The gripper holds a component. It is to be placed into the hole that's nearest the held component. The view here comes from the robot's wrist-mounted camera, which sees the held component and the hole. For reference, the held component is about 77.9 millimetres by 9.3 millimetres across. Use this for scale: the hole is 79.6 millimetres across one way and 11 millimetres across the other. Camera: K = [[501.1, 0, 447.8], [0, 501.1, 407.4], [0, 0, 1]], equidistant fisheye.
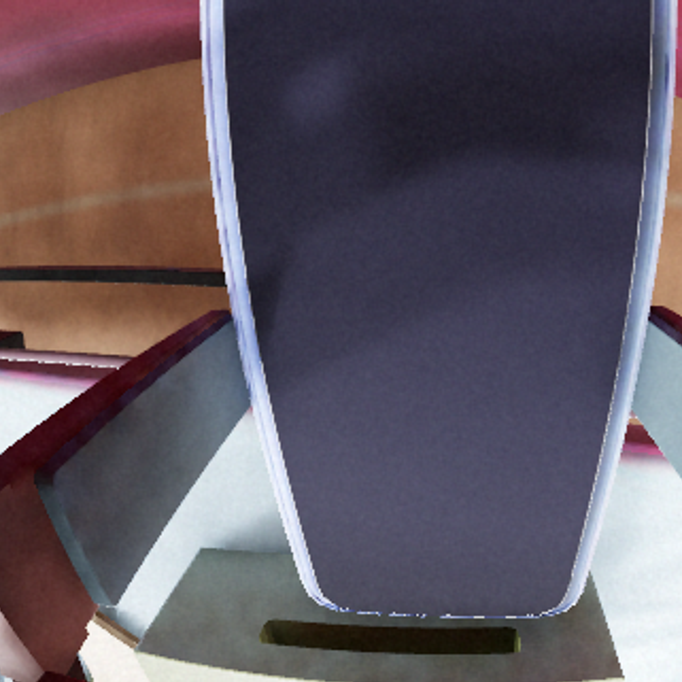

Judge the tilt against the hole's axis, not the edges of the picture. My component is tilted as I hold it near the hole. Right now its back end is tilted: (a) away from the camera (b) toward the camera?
b
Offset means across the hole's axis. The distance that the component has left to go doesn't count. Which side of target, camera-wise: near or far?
Far.
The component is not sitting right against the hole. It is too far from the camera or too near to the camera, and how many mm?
Too far from the camera, by 2.1 mm.
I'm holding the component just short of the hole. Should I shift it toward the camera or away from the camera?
I should shift it toward the camera.
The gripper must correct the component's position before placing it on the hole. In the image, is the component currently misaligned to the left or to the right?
To the right
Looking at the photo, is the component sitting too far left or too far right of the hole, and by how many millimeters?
Too far right, 17.2 mm
